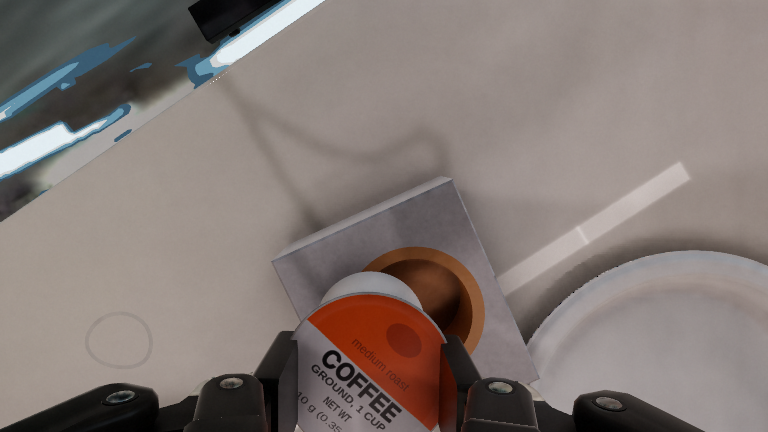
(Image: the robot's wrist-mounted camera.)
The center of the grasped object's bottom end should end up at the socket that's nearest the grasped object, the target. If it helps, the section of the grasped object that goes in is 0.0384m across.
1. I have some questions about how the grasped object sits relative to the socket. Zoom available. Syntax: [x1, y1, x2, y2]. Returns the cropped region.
[130, 52, 510, 432]
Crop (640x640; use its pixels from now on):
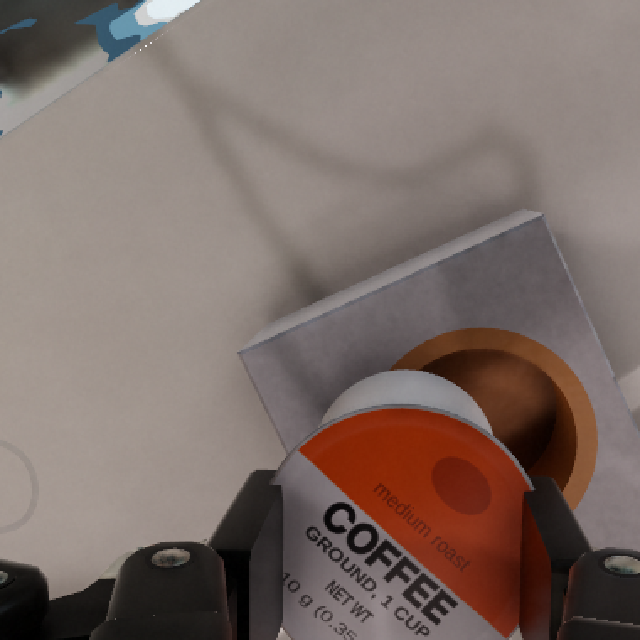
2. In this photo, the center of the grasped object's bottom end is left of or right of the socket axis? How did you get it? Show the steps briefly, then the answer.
Leading end at (404, 458), socket at (480, 444)
Gap along the axis ≈ 7.5 mm
Pushed straight in, it lands at (405, 447)
Its miss has a component of 74.7 px left
Scale that way ≈ 4.58 px/mm
Offset = 74.7 / 4.58 = 16.3 mm
Final answer: left
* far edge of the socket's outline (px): (488, 536)
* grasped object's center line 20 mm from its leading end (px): (403, 491)
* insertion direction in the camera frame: [-0.01, -0.11, 0.99]
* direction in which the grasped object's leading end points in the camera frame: [-0.01, -0.09, 1.00]
